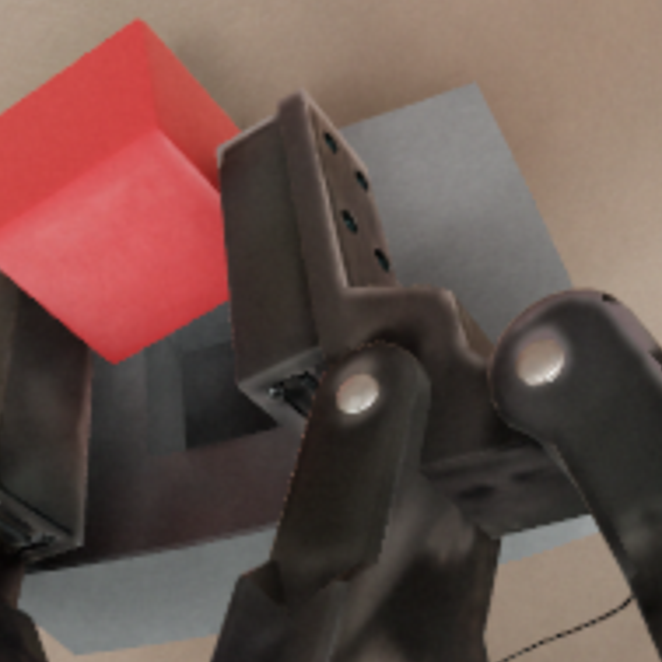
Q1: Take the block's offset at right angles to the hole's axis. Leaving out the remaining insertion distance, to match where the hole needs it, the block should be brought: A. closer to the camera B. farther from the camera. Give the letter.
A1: A

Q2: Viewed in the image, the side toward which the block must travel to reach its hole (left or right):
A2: Right

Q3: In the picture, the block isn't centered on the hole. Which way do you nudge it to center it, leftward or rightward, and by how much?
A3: Rightward, 2.6 mm

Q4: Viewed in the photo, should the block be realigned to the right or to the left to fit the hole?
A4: Right

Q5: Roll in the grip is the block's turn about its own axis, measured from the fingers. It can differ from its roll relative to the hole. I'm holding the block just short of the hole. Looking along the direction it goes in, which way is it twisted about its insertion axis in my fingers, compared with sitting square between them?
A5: Counterclockwise

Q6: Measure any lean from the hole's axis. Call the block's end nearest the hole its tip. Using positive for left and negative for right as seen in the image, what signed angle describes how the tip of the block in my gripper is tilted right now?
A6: -14.8°

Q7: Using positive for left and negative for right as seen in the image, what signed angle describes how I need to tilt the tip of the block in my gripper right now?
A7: 14.8°

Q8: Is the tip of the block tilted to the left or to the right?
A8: The tip is tilted to the right.

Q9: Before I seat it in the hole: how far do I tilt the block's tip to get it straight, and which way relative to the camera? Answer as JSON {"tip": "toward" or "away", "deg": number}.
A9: {"tip": "away", "deg": 6.9}

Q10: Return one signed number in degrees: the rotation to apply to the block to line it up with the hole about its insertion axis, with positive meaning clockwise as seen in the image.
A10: 5.1

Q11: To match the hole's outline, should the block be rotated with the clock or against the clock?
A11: with

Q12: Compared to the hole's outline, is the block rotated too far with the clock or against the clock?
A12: against
